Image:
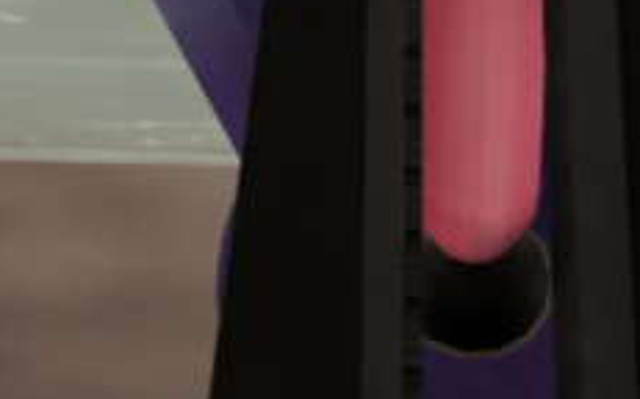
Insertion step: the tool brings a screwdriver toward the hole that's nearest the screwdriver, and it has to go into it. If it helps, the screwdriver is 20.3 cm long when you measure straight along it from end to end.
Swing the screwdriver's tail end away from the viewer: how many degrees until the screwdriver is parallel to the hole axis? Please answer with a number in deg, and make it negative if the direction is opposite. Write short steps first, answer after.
Leading end at (474, 225)
20 mm back along its center line: (482, 80)
If it were straight, that would be at (487, 122)
The difference has a component of 42.7 px away from the viewer
At about 12.44 px/mm, that's 42.7 / 12.44 = 3.4 mm
Its tail end leans asin(3.4 / 20) = 10° that way, so its leading end points toward the viewer
=> -10
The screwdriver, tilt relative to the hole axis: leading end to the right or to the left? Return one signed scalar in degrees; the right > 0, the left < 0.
2
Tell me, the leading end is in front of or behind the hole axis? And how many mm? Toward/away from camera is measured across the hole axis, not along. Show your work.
Leading end at (474, 225), hole at (472, 279)
Gap along the axis ≈ 2.0 mm
Pushed straight in, it lands at (473, 235)
Its miss has a component of 44.4 px away from the viewer
Scale that way ≈ 11.78 px/mm
Offset = 44.4 / 11.78 = 3.8 mm
=> behind, 3.8 mm
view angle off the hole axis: 21 degrees
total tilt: 10 degrees
